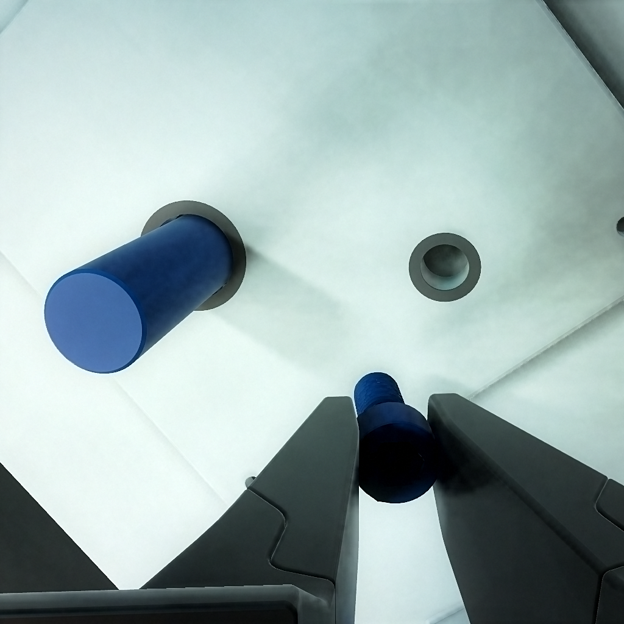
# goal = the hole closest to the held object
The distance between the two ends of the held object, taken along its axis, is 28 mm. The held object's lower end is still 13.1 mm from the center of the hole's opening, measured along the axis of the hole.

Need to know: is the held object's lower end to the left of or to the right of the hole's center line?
left

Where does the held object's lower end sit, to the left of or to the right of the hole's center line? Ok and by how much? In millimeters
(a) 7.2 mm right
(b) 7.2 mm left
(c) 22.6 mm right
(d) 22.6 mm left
b

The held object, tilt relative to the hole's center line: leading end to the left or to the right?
left

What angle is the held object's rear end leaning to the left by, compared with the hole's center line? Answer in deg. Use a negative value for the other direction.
-12

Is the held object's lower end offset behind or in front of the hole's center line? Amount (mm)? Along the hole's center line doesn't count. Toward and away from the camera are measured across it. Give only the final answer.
behind, 21.5 mm

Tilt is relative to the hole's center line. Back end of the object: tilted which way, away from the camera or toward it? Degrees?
Toward the camera, 6°
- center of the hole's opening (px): (444, 267)
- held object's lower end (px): (376, 392)
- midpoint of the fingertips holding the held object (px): (380, 428)
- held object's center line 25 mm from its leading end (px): (394, 453)
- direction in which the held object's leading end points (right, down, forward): [-0.02, -0.25, 0.97]
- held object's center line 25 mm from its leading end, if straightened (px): (355, 463)
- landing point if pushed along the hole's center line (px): (383, 364)
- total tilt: 13°
